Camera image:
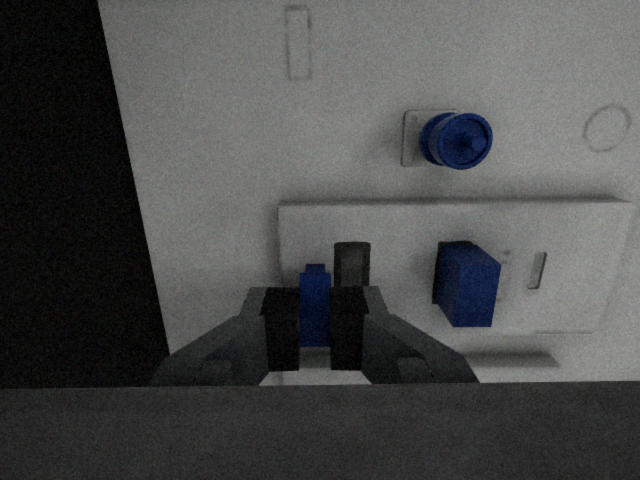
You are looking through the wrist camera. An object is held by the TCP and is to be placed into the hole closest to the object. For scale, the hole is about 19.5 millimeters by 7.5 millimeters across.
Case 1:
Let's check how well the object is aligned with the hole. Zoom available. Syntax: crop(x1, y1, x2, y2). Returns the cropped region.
crop(240, 210, 400, 370)
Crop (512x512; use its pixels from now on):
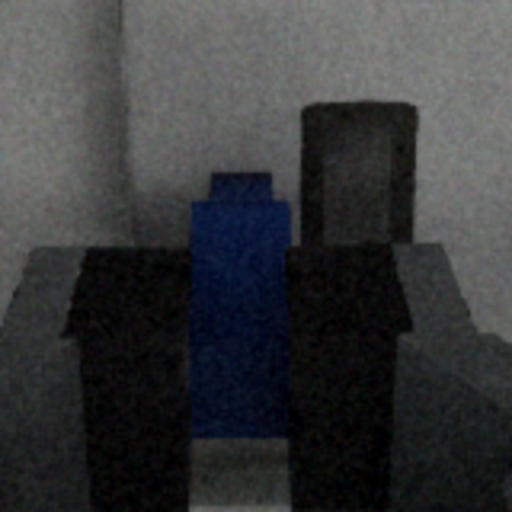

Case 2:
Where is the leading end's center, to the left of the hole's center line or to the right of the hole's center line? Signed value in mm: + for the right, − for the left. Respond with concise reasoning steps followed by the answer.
Leading end at x=241, y=247, hole at x=357, y=207
Gap along the axis ≈ 0.5 mm
Pushed straight in, it lands at x=241, y=245
Its miss has a component of 118.1 px to the left
Scale that way ≈ 9.03 px/mm
Offset = 118.1 / 9.03 = 13.1 mm
Answer: -13.1

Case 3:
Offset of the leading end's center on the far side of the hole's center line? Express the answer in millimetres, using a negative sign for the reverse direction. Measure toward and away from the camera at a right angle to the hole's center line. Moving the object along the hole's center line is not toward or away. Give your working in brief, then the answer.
Leading end at x=241, y=247, hole at x=357, y=207
Gap along the axis ≈ 0.5 mm
Pushed straight in, it lands at x=241, y=245
Its miss has a component of 32.3 px further from the camera
Scale that way ≈ 8.13 px/mm
Offset = 32.3 / 8.13 = 4.0 mm
Answer: 4.0

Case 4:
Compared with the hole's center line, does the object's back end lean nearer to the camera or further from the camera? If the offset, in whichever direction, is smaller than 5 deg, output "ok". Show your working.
If it were straight, the object would be seen about 28° from end-on
It's seen about 29° from end-on
Its back end leans 29 - 28 = 1° further from the camera, so its leading end points nearer to the camera
Answer: ok

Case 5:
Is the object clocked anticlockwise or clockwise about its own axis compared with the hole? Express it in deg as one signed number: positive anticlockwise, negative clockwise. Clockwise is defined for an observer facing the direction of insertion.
-1
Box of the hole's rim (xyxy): [322, 124, 394, 285]
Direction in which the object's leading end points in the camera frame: [-0.01, -0.35, 0.94]
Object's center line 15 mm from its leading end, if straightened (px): x=236, y=319
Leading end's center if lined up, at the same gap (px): x=357, y=209
